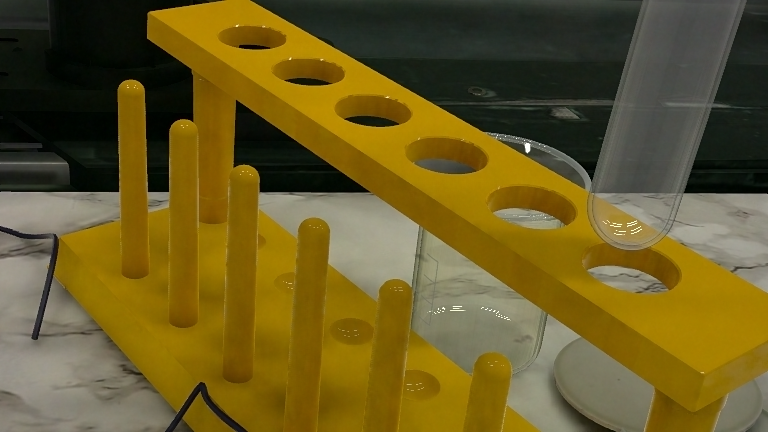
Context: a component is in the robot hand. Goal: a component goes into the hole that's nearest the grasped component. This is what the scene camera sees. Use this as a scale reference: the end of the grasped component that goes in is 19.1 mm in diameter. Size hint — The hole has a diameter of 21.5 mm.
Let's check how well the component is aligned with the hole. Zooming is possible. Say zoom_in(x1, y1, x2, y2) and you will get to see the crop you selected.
zoom_in(338, 0, 768, 430)
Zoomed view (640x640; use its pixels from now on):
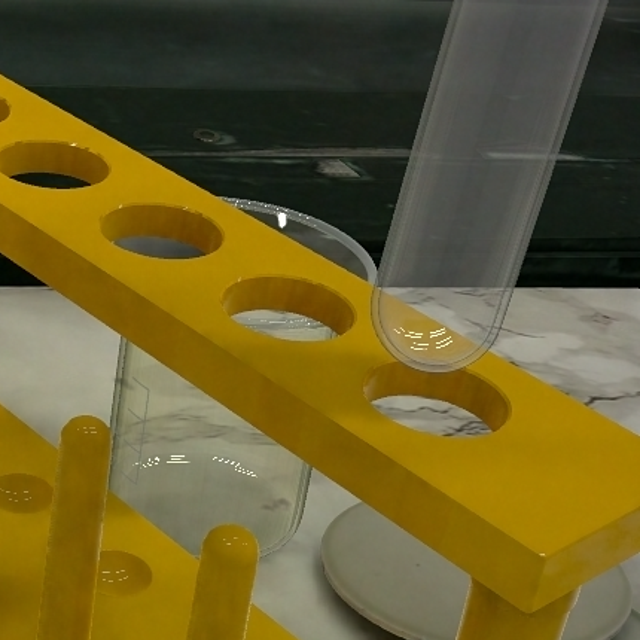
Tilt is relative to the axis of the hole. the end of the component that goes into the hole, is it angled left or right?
left
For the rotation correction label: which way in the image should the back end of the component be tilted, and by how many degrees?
Left, 3°
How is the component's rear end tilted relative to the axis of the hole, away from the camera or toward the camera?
Away
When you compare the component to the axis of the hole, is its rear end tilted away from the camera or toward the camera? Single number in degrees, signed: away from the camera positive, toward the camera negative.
+2
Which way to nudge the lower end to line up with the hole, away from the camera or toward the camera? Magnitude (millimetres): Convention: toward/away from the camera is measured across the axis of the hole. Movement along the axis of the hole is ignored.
0.4 mm toward
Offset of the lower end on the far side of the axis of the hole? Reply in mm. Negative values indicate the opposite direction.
+0.4
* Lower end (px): (419, 363)
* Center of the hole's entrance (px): (436, 396)
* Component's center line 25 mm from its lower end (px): (464, 215)
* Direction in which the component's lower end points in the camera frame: [-0.16, 0.87, 0.47]
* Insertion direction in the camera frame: [-0.09, 0.87, 0.49]
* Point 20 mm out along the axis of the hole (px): (463, 280)
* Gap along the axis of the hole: 4.7 mm
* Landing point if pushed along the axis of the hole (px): (413, 389)
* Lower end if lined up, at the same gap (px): (442, 369)
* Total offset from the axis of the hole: 3.5 mm
